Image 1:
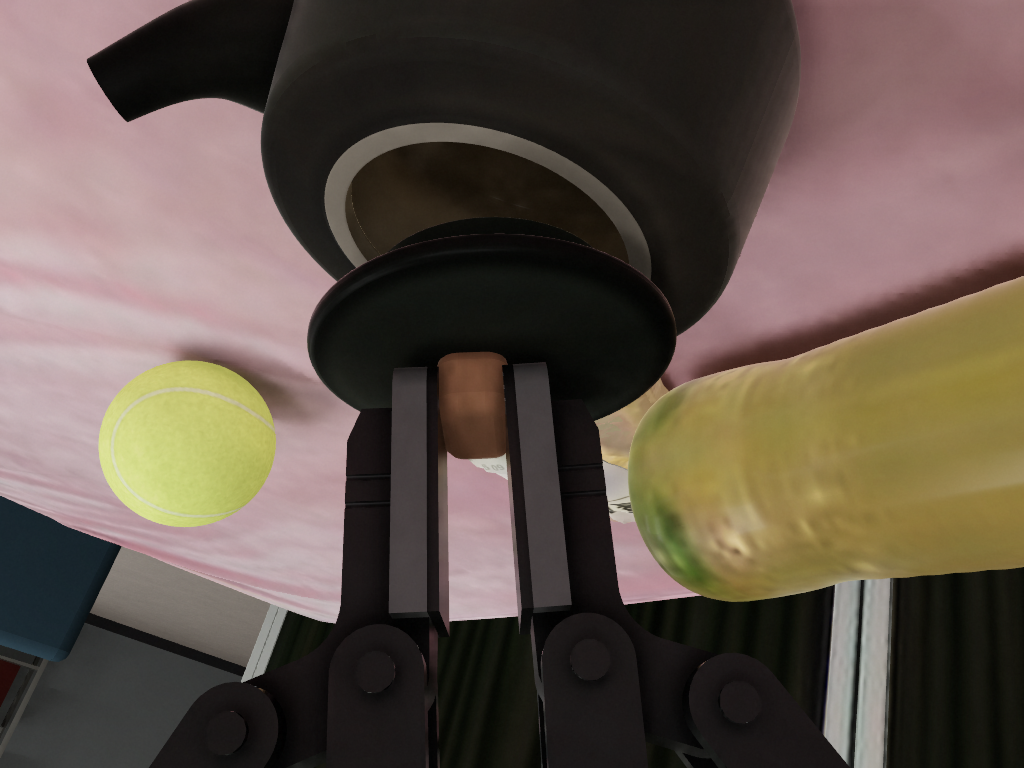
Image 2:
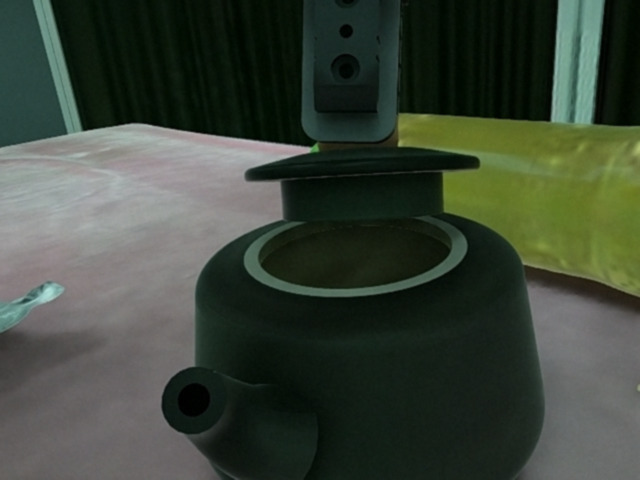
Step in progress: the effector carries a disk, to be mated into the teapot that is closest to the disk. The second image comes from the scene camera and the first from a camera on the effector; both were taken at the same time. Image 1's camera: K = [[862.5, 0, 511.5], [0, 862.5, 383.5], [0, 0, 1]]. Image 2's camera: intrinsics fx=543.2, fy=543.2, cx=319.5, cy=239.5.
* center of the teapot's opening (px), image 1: (484, 251)
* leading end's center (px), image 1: (491, 295)
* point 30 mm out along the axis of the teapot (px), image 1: (436, 399)
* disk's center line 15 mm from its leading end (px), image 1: (493, 370)
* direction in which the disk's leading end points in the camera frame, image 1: [-0.03, -0.87, 0.49]
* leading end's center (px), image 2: (362, 215)
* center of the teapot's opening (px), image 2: (353, 244)
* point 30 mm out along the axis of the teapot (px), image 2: (344, 131)
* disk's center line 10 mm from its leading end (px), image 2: (360, 177)
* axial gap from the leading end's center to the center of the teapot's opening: 7.0 mm
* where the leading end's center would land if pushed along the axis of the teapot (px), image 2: (364, 240)
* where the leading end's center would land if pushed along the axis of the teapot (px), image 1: (501, 263)
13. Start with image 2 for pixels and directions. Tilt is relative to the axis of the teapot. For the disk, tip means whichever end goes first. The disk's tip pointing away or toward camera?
toward
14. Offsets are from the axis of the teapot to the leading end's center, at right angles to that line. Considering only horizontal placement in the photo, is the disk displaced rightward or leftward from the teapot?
It's displaced rightward.
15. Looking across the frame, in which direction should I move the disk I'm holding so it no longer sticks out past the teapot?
To the left.
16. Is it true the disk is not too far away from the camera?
No
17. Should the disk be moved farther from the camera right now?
No
